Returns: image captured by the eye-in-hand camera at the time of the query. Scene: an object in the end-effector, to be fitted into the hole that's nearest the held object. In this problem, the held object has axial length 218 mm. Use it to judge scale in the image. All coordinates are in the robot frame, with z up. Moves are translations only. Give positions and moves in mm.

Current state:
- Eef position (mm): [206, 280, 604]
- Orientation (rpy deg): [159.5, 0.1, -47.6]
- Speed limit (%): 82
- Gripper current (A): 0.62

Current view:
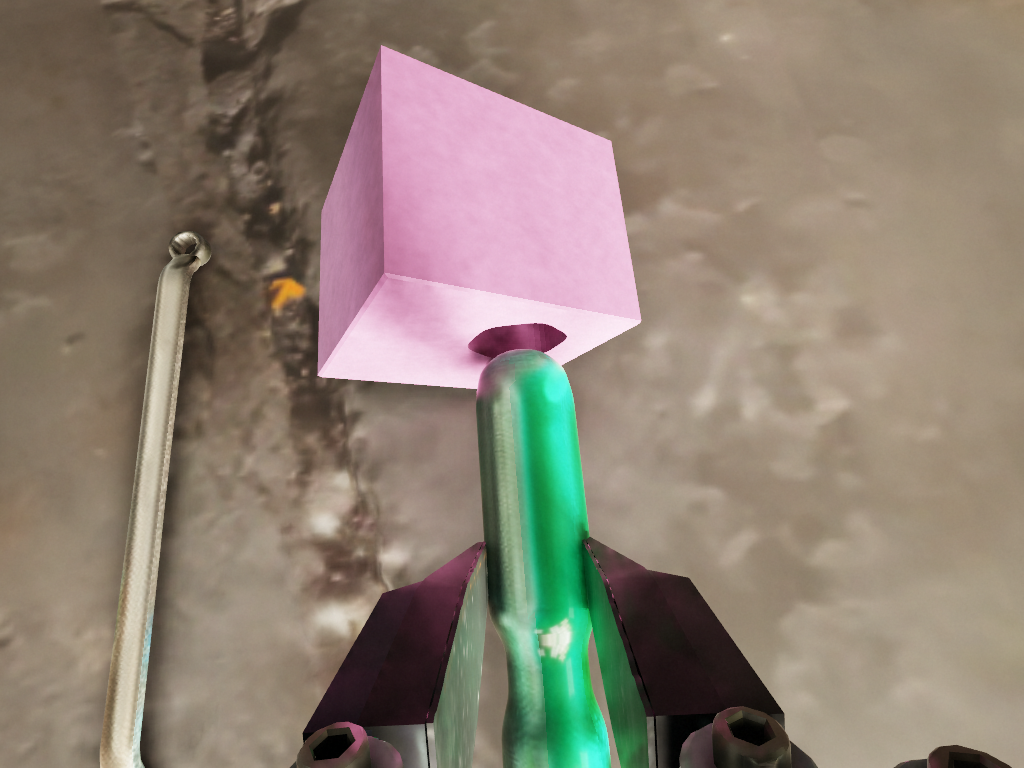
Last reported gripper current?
0.62 A
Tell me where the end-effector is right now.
[206, 280, 604]
